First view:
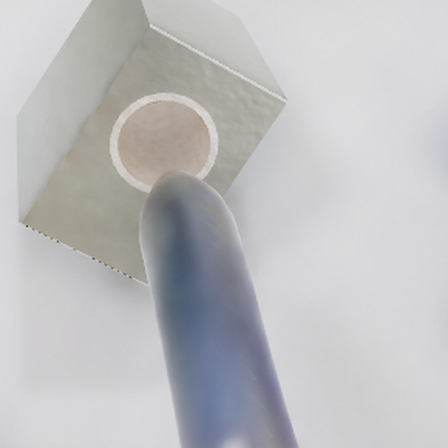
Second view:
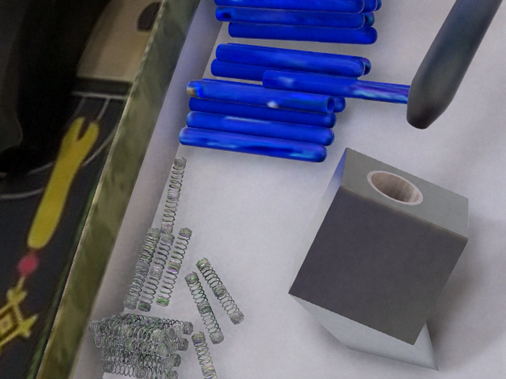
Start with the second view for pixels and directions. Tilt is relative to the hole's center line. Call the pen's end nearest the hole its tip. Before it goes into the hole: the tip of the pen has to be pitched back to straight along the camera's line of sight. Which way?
Toward the lens
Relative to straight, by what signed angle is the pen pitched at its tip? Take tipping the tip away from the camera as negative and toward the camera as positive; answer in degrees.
-2°
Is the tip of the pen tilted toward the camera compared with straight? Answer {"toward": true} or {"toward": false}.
{"toward": false}
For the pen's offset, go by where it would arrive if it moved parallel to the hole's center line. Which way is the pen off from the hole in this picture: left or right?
left
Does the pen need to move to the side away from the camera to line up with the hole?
Yes
